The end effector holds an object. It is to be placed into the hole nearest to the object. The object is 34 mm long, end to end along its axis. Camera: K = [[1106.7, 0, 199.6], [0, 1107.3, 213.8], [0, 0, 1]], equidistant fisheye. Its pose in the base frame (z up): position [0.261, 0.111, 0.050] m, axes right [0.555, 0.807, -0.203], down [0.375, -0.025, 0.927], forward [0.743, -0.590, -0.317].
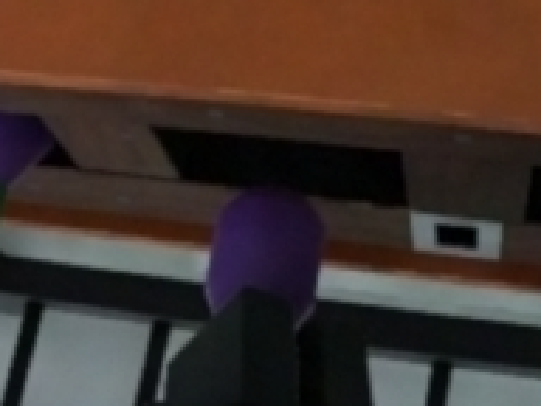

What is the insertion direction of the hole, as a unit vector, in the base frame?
[0.00, 0.00, -1.00]

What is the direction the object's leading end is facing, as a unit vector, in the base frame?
[0.10, -0.07, -0.99]

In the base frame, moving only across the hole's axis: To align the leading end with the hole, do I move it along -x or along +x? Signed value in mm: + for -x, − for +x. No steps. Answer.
-2

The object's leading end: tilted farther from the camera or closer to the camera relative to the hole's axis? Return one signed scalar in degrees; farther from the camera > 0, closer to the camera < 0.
7.3

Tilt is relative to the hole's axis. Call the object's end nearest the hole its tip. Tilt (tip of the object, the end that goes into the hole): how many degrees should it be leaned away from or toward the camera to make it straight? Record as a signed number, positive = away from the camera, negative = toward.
-7.3°

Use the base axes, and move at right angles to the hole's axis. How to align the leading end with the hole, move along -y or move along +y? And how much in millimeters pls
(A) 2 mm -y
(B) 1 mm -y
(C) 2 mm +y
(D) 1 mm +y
A

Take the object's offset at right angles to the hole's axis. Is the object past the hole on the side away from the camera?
No

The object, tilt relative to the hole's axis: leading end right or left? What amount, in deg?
left, 0.2°

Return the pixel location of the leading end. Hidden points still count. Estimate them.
[277, 203]

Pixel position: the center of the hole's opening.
[280, 168]

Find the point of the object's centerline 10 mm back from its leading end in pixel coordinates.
[264, 267]

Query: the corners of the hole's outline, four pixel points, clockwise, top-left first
[140, 123], [403, 151], [409, 211], [177, 184]

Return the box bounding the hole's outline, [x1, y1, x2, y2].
[140, 123, 409, 211]

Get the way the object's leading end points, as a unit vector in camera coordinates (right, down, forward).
[0.20, -0.88, 0.43]

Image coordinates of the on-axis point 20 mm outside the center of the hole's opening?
[254, 300]

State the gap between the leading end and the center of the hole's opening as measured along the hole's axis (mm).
6 mm

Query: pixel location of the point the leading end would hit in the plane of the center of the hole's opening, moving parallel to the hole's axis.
[285, 161]

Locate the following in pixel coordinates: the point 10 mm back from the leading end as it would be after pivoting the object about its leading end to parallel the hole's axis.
[263, 270]

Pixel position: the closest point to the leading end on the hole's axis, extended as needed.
[272, 209]
